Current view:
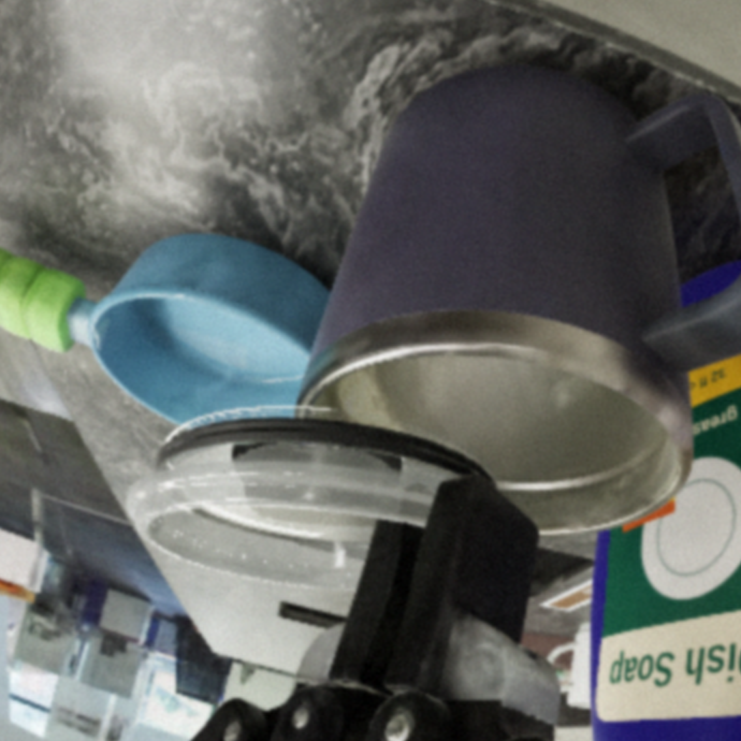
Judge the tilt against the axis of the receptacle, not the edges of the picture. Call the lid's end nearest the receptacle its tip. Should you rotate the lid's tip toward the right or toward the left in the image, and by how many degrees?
Toward the right, 8°
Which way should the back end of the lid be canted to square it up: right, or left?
It should be canted left.
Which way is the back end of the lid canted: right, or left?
It's canted right.
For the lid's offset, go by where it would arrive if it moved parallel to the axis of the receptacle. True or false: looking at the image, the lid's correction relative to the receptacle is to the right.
True
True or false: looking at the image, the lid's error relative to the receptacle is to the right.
False
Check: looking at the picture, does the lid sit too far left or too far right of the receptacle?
Too far left
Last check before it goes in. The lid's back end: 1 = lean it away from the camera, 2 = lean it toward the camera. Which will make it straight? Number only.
2
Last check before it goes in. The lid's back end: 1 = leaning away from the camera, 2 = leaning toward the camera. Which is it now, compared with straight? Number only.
1
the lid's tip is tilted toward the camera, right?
yes
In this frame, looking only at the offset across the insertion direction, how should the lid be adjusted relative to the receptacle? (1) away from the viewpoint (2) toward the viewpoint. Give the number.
2
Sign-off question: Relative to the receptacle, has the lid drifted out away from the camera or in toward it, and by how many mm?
Out away from the camera, 10.3 mm
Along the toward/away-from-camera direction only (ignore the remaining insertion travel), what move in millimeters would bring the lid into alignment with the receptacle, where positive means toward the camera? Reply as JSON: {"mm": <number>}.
{"mm": 10.3}
